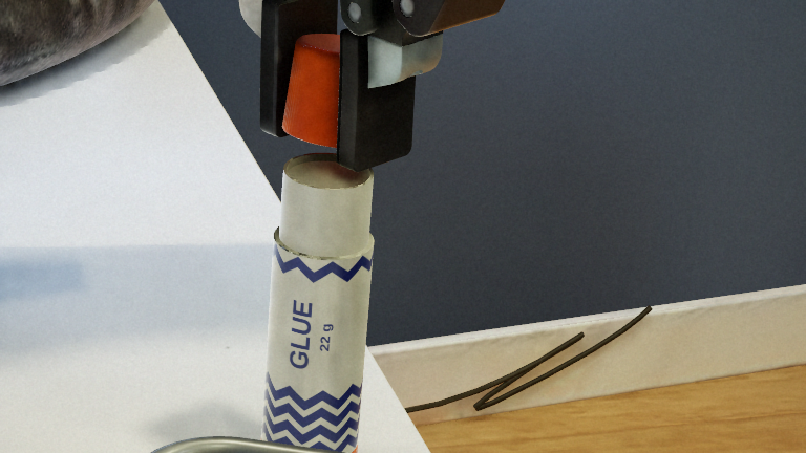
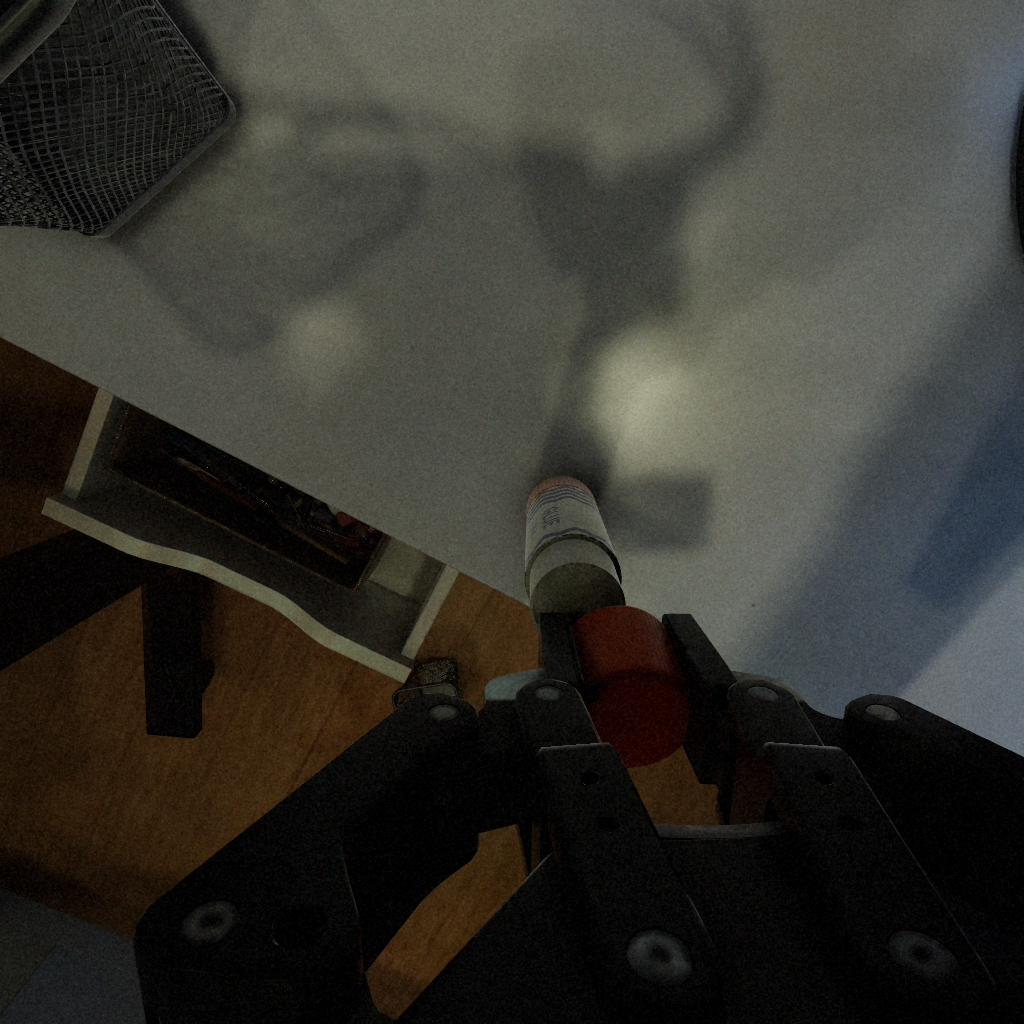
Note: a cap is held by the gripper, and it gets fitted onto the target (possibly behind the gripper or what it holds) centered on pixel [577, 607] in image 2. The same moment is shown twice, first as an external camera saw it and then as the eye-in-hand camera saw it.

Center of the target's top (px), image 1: (328,170)

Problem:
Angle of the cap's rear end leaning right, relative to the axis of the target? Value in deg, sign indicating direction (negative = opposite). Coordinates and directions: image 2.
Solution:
0.6

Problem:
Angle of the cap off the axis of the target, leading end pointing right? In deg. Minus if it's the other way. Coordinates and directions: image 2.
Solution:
-0.6

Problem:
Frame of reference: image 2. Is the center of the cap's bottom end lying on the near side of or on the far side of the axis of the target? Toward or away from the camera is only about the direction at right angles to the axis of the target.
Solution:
Far side

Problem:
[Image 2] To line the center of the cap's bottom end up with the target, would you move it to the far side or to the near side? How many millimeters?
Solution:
11.4 mm to the near side

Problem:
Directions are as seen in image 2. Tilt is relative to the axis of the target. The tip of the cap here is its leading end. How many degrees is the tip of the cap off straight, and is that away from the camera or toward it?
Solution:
10.1°, toward the camera

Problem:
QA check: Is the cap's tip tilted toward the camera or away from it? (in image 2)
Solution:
The tip is tilted 10.1° toward the camera.
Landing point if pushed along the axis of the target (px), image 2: (612,644)
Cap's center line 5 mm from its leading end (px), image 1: (335,116)
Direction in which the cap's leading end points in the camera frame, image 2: [-0.02, -0.41, 0.91]
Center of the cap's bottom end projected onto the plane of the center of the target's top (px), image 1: (331,150)
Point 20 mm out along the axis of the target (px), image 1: (333,99)
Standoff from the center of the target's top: 4.6 mm
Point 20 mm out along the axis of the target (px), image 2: (583,643)

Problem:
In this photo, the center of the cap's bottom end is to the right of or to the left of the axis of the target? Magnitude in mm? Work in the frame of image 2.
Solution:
6.6 mm right

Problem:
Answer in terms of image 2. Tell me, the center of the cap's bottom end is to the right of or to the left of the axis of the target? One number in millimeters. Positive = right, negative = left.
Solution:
6.6
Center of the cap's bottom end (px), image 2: (615,652)
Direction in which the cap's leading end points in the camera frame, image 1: [-0.16, 0.95, 0.27]
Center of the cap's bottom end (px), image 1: (332,135)
